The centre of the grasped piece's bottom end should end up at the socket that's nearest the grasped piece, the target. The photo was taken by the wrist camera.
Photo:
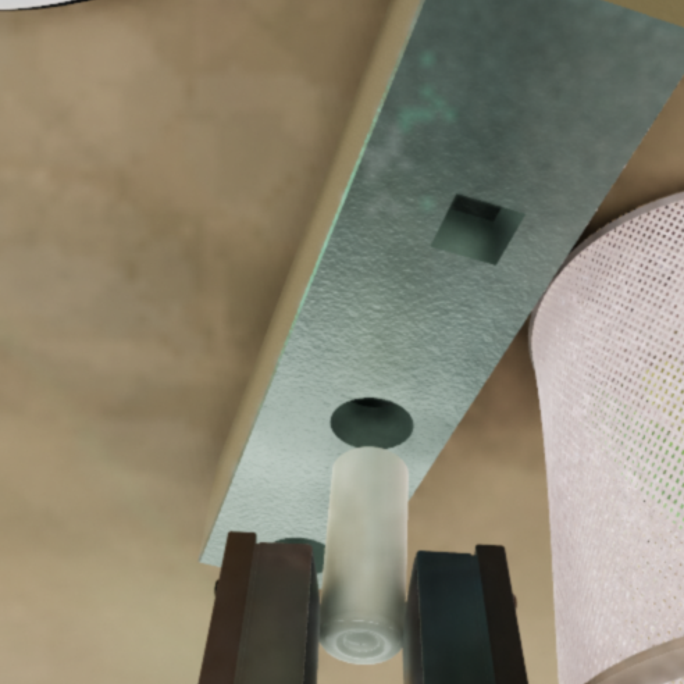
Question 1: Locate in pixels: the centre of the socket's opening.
(371, 424)
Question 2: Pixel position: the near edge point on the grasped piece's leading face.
(372, 445)
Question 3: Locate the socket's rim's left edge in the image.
(330, 421)
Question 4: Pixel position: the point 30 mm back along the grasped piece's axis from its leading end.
(363, 599)
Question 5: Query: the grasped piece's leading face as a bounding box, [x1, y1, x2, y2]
[332, 445, 408, 495]
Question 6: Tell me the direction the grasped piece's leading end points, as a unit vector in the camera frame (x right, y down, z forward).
[0.07, -0.65, 0.75]
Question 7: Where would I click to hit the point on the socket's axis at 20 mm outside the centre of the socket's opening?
(366, 504)
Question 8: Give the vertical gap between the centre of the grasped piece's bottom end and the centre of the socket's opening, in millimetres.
13 mm
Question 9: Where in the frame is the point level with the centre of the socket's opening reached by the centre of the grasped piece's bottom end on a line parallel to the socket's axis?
(373, 419)
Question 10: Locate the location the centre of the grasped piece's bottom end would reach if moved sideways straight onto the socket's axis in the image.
(368, 476)
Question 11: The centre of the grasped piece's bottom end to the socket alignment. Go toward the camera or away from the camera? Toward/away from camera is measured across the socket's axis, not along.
away
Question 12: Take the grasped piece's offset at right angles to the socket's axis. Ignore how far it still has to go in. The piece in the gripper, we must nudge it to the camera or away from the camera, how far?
Away from the camera, 2 mm.
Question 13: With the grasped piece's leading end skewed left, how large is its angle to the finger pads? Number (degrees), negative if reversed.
-2
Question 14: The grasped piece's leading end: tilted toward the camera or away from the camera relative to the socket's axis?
away
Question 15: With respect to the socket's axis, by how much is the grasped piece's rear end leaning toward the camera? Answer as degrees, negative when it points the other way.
5
